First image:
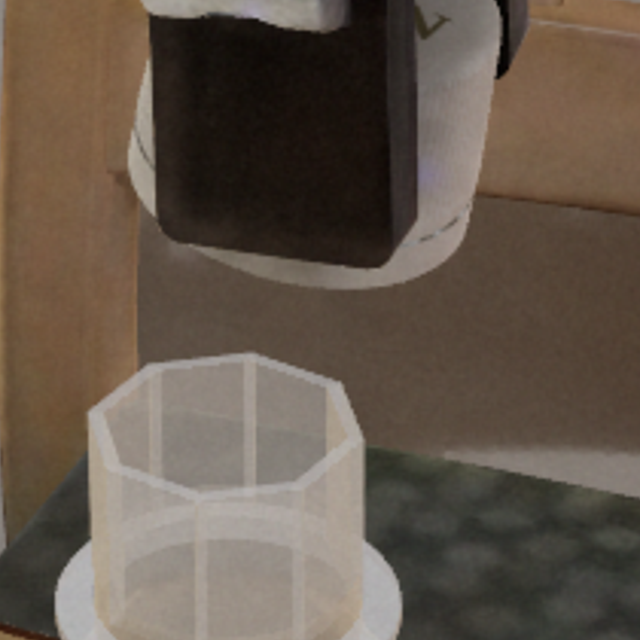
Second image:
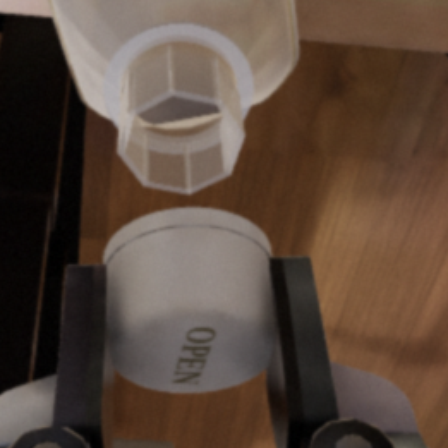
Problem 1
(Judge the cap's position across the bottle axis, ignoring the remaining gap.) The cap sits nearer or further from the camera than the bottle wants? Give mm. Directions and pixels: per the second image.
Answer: Further, 7 mm.
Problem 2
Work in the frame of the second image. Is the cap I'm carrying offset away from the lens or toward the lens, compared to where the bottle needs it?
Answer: It's offset away from the lens.
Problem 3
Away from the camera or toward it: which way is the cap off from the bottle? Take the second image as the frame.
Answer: away
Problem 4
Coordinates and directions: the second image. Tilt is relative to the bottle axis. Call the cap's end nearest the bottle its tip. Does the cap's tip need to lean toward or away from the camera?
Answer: It needs to lean away from the camera.
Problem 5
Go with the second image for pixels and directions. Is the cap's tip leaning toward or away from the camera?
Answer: It's leaning toward the camera.
